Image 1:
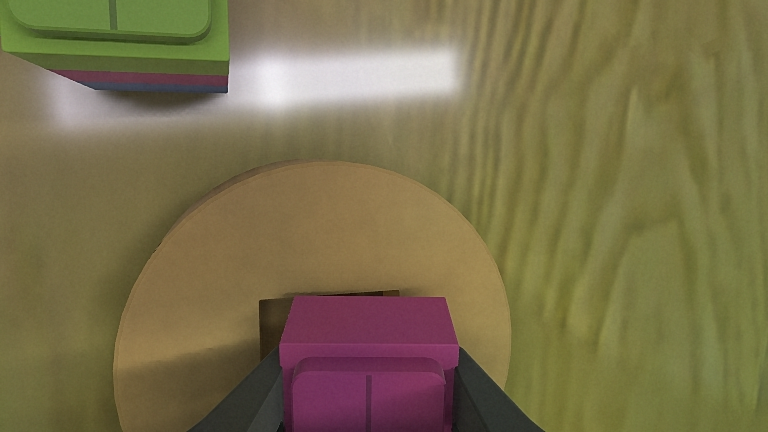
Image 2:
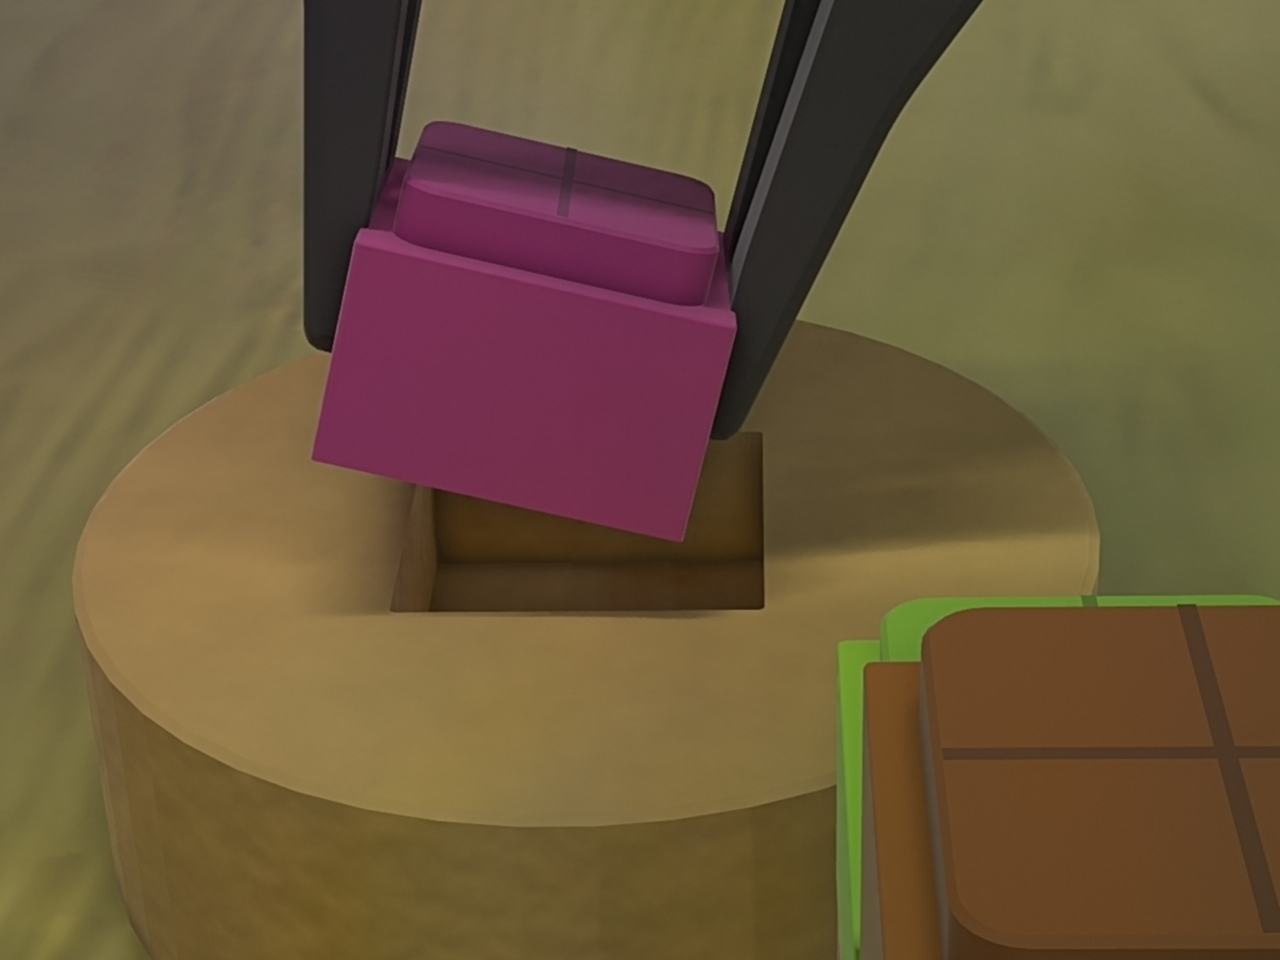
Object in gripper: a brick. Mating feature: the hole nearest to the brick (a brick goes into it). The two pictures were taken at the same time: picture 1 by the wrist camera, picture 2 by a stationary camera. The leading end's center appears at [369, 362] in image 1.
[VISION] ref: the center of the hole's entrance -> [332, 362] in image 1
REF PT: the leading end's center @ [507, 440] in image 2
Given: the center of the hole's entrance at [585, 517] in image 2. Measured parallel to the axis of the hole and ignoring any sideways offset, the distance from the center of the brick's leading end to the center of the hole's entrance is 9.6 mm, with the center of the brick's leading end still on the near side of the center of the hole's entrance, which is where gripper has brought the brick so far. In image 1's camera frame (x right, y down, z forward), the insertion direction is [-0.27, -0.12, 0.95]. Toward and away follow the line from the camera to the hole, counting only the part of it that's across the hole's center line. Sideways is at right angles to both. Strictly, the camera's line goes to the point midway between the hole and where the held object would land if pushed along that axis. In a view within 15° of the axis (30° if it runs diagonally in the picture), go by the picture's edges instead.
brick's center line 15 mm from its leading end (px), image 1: [368, 406]
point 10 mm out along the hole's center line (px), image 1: [340, 380]
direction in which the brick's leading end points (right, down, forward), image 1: [-0.02, -0.30, 0.95]
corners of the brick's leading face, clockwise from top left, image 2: [351, 350], [680, 424], [682, 542], [309, 460]
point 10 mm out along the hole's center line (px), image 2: [581, 420]
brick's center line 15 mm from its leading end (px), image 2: [543, 282]
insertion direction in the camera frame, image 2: [0.03, 0.87, 0.49]
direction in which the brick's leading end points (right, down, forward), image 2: [-0.23, 0.92, 0.32]
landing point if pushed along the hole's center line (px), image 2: [513, 534]
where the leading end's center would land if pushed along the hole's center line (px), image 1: [359, 347]
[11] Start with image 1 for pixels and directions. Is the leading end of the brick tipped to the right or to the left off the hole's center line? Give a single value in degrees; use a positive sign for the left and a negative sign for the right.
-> -17.6
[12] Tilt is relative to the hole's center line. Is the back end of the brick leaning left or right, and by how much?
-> Left, 17.6°
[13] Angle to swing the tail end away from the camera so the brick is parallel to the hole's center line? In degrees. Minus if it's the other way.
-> -2.3
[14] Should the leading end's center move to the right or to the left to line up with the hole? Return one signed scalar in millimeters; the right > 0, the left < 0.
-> -7.1
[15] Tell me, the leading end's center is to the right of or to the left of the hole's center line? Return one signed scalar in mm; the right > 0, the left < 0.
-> +7.1
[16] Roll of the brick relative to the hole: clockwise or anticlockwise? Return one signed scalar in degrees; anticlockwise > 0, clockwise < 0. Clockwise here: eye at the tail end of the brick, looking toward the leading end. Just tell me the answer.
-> +0.5
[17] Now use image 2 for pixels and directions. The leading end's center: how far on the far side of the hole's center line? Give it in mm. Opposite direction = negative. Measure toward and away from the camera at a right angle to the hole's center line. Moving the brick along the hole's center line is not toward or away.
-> -2.5
